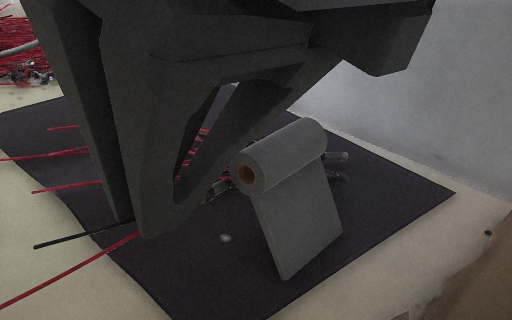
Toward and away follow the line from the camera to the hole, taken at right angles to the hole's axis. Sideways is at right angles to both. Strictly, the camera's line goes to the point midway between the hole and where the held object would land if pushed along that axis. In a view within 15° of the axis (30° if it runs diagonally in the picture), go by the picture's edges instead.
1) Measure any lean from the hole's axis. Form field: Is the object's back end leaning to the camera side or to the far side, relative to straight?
The back end leans 5° to the camera side.

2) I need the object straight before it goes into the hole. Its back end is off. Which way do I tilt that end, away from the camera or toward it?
Away from the camera.

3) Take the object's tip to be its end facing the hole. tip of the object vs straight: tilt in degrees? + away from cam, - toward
+5°

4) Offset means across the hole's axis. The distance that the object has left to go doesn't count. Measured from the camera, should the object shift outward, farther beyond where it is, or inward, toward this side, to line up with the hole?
Inward

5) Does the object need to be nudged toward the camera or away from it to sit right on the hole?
Toward it

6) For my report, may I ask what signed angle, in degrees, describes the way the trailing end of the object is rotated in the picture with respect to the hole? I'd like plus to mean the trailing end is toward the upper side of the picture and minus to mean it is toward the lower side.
+3°
